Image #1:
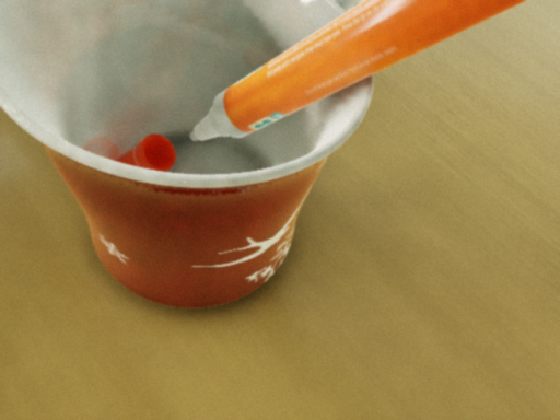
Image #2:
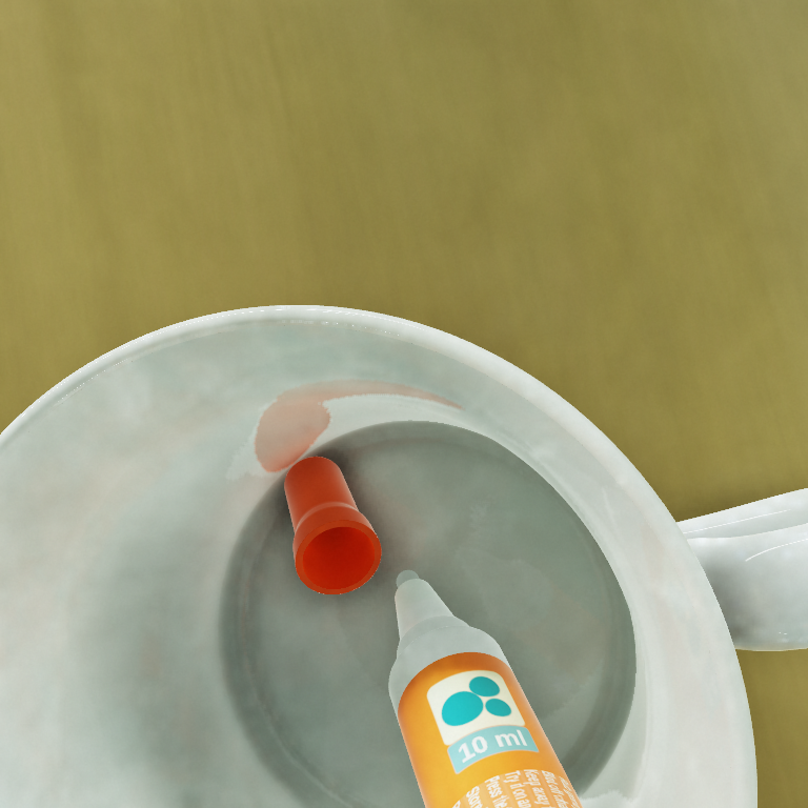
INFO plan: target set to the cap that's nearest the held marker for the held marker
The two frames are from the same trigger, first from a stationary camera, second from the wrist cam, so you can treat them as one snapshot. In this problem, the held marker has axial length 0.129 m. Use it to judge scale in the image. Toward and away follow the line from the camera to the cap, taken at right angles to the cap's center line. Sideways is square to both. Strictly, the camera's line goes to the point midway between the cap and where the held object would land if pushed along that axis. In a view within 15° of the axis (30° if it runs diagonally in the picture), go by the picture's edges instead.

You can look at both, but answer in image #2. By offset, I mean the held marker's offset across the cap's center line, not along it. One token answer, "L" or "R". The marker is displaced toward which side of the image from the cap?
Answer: R
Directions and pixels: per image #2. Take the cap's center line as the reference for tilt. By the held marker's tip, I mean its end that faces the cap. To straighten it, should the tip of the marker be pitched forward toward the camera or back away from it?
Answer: The tip should be pitched forward toward the camera.
